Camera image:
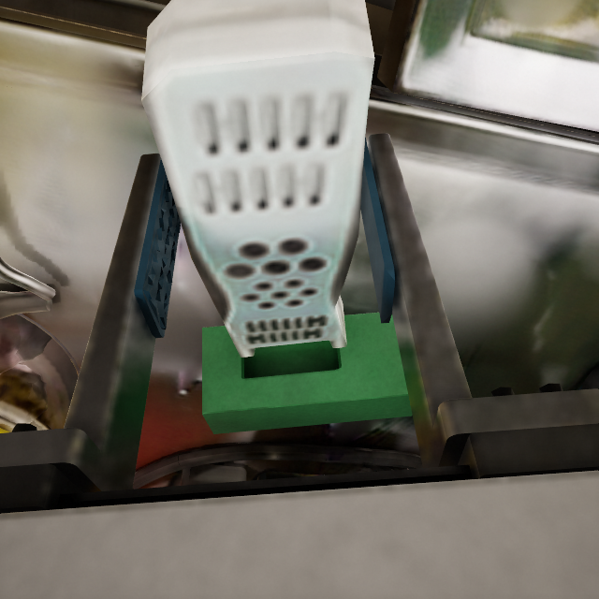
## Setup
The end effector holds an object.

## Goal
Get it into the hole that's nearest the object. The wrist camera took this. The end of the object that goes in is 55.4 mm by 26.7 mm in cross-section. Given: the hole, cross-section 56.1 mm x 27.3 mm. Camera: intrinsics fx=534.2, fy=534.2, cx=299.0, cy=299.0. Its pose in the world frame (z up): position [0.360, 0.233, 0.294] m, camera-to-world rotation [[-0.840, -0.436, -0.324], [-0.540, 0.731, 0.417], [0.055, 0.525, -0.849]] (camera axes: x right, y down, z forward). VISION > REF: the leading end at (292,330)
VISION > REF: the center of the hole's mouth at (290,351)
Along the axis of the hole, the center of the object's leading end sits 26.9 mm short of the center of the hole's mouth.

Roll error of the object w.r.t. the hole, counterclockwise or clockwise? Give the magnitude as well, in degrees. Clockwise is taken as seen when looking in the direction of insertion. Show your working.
Across its leading end, its midline runs from (239,335) to (345,325)
Matched to the hole, that would run from (239,335) to (345,325)
So it's rolled about 0°
Final answer: 0°
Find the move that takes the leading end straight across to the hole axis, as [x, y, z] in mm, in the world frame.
[1.5, 1.0, 0.0]
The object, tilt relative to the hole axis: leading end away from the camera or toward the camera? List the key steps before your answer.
Leading end at (292,330)
50 mm back along its center line: (287,286)
If it were straight, that would be at (289,280)
The difference has a component of 5.8 px toward the camera
At about 1.97 px/mm, that's 5.8 / 1.97 = 2.9 mm
Its back end leans asin(2.9 / 50) = 3° that way, so its leading end points away from the camera
Final answer: away
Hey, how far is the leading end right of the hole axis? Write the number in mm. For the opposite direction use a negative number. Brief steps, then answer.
Leading end at (292,330), hole at (290,351)
Gap along the axis ≈ 26.9 mm
Pushed straight in, it lands at (293,351)
Its miss has a component of 3.2 px right
Scale that way ≈ 1.78 px/mm
Offset = 3.2 / 1.78 = 1.8 mm
Final answer: 1.8
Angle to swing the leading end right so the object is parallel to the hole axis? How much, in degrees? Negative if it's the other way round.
-1
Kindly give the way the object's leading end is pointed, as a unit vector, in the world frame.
[-0.51, 0.68, -0.53]
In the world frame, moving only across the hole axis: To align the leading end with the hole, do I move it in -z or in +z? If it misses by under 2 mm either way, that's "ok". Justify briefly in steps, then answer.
Move right ≈ -1.8 mm, along [-0.81, -0.58, 0.00]
Move away from the camera ≈ 0.0 mm, along [0.28, -0.40, -0.87]
z: -1.8 × 0.0 + 0.0 × -0.87 = 0.0 mm
Final answer: ok
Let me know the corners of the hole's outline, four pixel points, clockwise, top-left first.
(239,334), (337,325), (343,369), (241,379)
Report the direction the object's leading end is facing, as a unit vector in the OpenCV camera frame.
[0.03, 0.44, 0.90]
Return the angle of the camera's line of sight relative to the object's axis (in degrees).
23°
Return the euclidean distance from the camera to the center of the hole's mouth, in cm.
30.1 cm
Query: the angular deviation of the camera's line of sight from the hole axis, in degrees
24°
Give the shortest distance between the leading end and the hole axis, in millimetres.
1.8 mm
